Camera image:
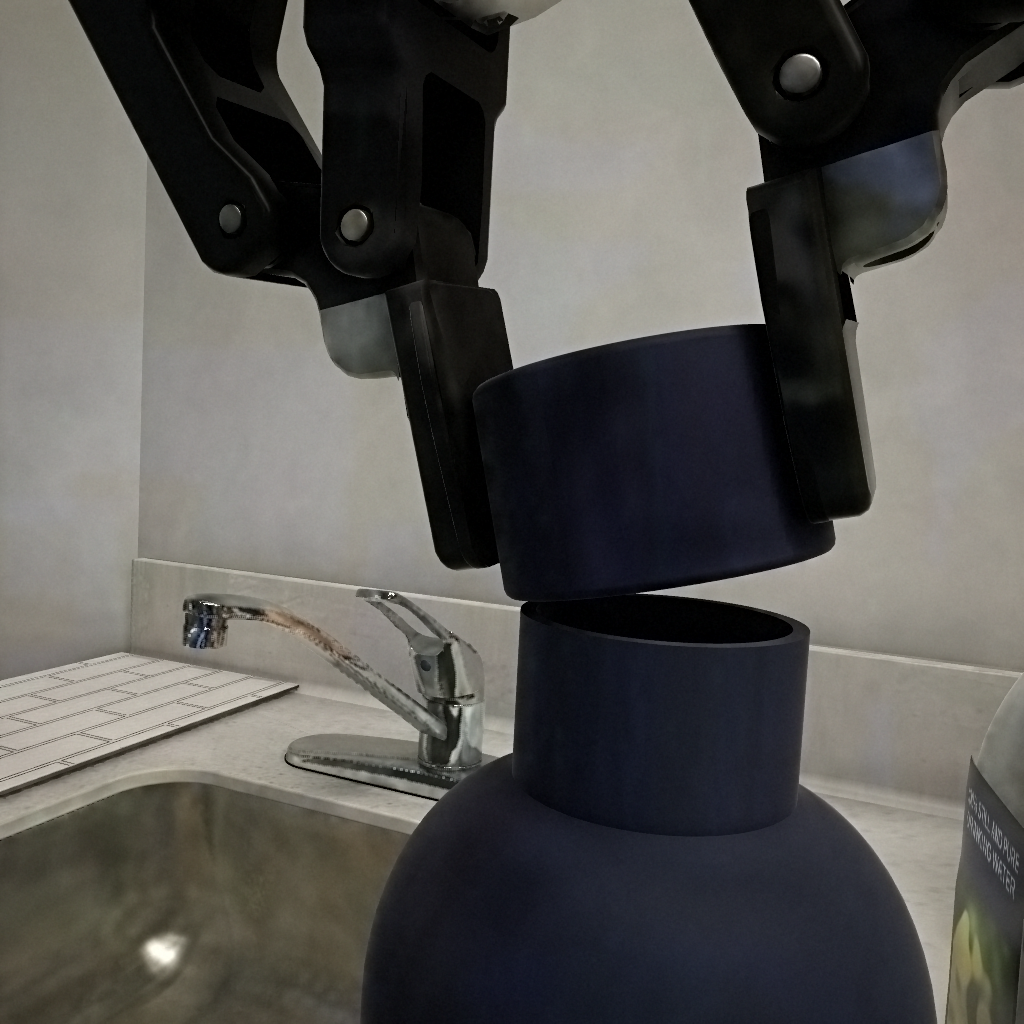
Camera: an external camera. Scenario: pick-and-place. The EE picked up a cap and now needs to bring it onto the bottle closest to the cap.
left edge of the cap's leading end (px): (508, 596)

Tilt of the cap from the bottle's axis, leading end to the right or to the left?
right

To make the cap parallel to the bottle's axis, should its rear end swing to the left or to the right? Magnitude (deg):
right, 13.0°
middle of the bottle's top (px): (661, 616)
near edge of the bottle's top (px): (659, 645)

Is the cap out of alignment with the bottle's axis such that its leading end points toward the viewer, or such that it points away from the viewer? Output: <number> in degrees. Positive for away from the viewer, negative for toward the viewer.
-1.8

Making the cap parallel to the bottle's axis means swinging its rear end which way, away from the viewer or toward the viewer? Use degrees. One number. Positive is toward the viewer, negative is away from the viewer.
1.8
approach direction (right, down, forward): [-0.05, 1.00, 0.07]
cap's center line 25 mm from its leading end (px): (634, 382)
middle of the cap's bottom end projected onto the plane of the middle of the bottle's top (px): (663, 614)
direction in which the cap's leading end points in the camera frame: [0.17, 0.99, 0.00]
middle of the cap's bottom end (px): (666, 572)
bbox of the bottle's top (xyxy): [519, 592, 809, 647]
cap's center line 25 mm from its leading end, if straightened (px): (679, 378)
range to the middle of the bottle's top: 12.1 cm
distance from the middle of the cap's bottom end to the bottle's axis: 2 mm
